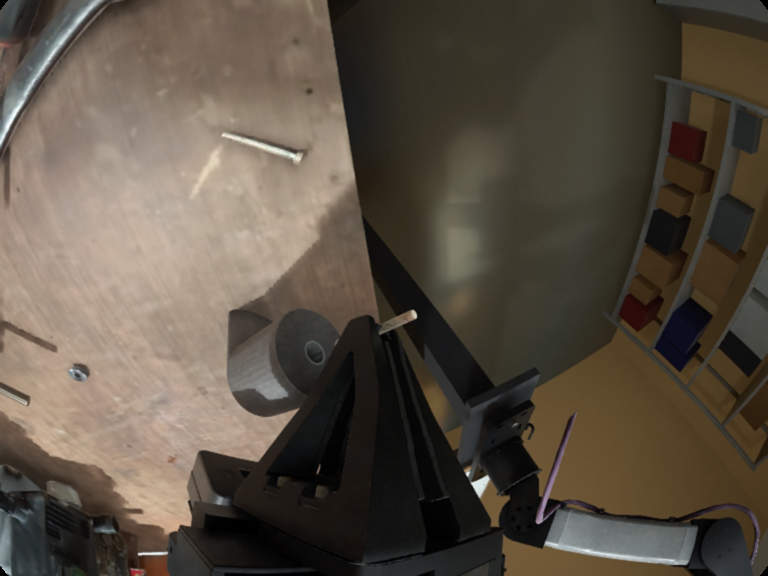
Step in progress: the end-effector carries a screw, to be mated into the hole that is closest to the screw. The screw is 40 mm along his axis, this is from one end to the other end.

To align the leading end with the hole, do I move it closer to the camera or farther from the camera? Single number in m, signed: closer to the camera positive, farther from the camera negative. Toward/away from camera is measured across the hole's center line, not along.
-0.0018

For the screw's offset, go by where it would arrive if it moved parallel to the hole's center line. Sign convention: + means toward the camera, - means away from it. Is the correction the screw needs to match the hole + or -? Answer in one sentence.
The correction is -.

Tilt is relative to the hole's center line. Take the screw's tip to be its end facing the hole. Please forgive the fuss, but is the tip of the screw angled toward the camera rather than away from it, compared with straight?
No

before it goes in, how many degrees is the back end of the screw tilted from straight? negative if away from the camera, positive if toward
+7°

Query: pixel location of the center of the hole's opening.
(315, 352)

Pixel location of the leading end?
(340, 346)

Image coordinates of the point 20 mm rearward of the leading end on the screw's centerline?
(373, 332)

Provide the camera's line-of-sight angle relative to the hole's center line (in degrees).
45

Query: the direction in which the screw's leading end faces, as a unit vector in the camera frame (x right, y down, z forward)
[-0.70, 0.39, 0.60]

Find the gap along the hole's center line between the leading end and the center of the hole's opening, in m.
0.0171

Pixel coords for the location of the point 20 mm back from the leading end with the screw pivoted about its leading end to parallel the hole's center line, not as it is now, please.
(376, 329)

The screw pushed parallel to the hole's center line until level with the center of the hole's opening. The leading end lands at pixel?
(314, 358)
